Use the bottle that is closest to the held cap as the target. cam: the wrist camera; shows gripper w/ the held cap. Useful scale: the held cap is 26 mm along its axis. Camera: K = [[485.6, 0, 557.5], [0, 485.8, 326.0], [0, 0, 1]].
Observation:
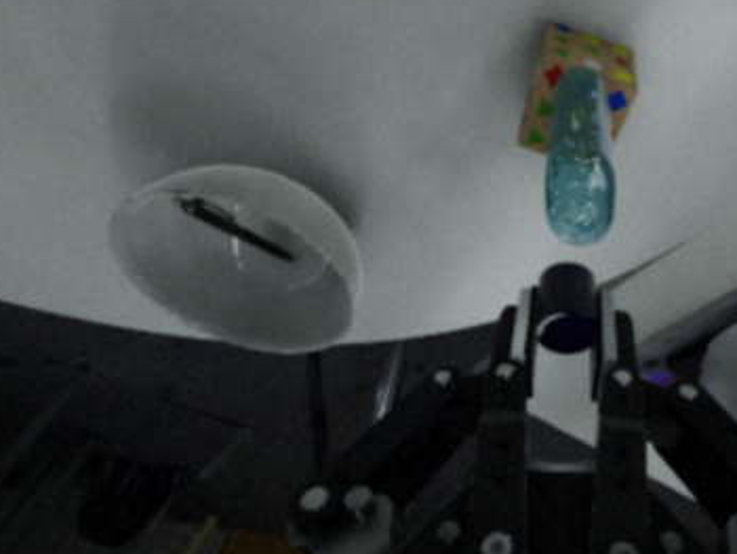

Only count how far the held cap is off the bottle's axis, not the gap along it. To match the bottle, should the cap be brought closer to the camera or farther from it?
Closer
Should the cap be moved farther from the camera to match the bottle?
No
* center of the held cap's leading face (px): (567, 283)
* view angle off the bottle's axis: 35°
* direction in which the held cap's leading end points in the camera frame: [0.01, -0.74, 0.68]
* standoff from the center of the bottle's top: 39.3 mm
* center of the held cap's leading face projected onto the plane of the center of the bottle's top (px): (568, 221)
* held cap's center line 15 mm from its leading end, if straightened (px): (566, 312)
